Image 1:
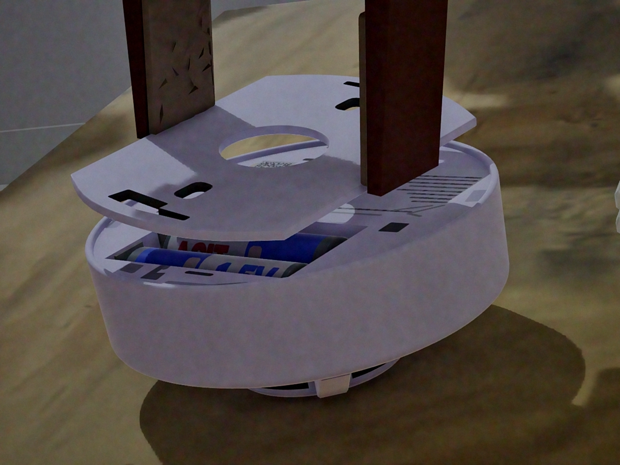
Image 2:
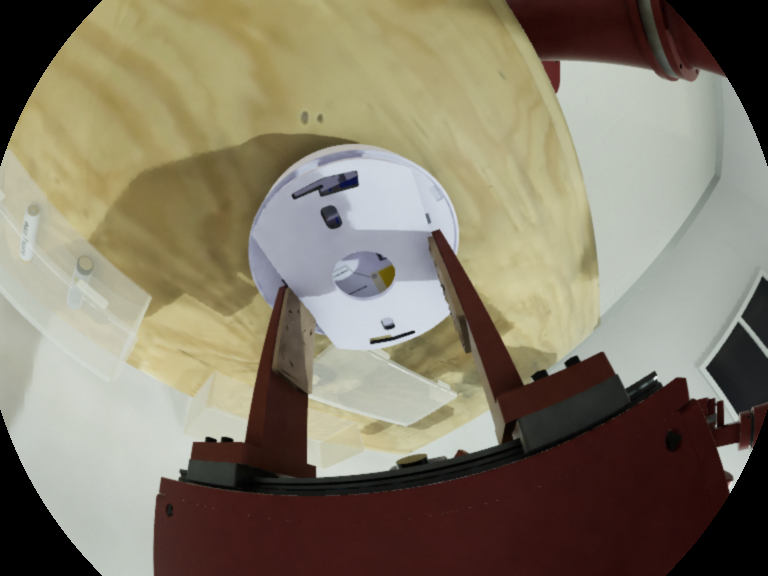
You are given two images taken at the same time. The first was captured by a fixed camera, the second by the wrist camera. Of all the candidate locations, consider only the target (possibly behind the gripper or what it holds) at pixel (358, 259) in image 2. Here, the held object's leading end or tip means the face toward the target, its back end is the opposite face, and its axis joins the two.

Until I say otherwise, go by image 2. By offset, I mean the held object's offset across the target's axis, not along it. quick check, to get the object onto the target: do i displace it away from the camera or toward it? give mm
away from the camera, 1 mm
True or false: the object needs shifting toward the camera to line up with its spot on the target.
False
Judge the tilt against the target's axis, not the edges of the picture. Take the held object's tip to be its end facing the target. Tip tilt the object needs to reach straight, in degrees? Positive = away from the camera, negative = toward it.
+2°
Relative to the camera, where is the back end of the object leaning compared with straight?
Away from the camera
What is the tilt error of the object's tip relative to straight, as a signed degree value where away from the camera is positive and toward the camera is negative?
-2°
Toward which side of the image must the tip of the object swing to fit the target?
Left
